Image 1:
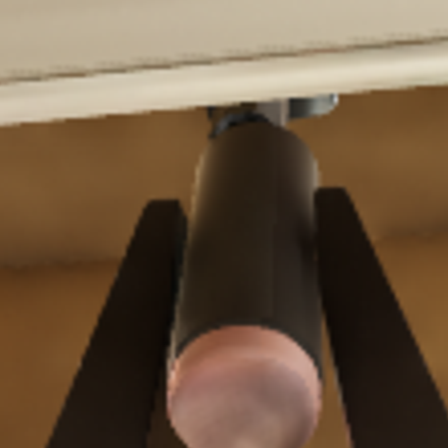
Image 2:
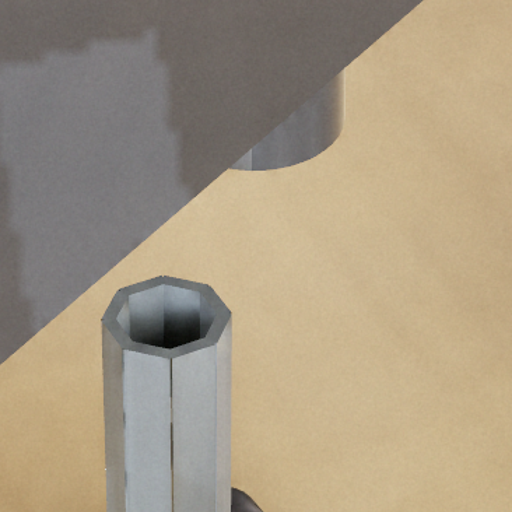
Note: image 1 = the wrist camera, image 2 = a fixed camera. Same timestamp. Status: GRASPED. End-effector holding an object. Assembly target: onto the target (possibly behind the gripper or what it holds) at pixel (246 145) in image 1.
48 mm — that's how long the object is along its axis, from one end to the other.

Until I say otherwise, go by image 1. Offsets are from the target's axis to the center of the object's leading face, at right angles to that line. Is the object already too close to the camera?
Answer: Yes
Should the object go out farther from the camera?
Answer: Yes
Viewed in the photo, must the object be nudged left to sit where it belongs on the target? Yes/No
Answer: Yes
